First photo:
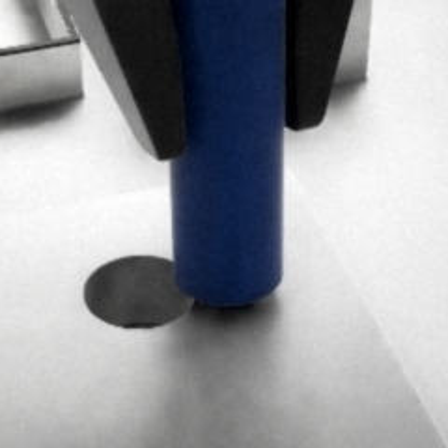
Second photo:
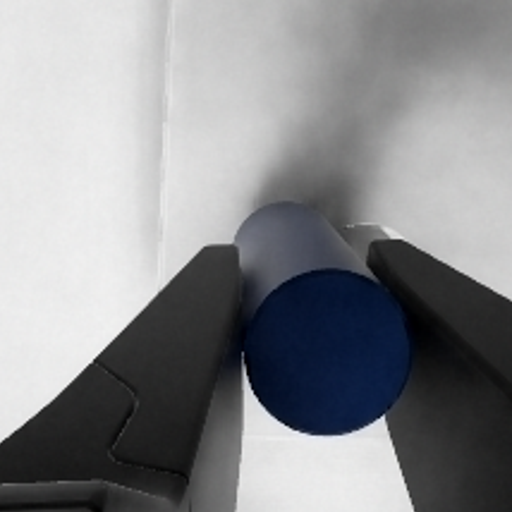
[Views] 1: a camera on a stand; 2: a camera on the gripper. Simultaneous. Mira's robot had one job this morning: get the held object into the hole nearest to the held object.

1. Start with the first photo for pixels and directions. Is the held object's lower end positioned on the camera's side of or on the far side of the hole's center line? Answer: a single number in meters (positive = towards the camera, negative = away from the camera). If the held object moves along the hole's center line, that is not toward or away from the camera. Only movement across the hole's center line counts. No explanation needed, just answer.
+0.0002

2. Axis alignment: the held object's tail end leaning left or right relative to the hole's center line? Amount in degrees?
left, 1°
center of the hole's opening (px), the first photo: [139, 290]
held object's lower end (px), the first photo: [228, 275]
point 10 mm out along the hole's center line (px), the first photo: [137, 238]
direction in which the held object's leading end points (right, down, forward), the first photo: [0.08, 0.78, 0.63]
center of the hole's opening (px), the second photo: [365, 279]
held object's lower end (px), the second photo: [285, 255]
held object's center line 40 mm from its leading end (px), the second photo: [317, 327]
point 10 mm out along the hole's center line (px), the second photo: [378, 288]
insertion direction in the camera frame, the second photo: [-0.06, 0.03, 1.00]
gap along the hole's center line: 0.0029 m
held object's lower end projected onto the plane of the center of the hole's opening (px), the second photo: [283, 253]
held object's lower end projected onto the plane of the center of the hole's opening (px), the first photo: [228, 290]

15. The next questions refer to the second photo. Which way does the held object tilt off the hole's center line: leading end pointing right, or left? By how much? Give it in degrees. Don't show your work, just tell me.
0°

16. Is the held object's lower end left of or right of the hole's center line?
left

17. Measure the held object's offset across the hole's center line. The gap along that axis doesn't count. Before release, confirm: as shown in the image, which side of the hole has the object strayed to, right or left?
Left
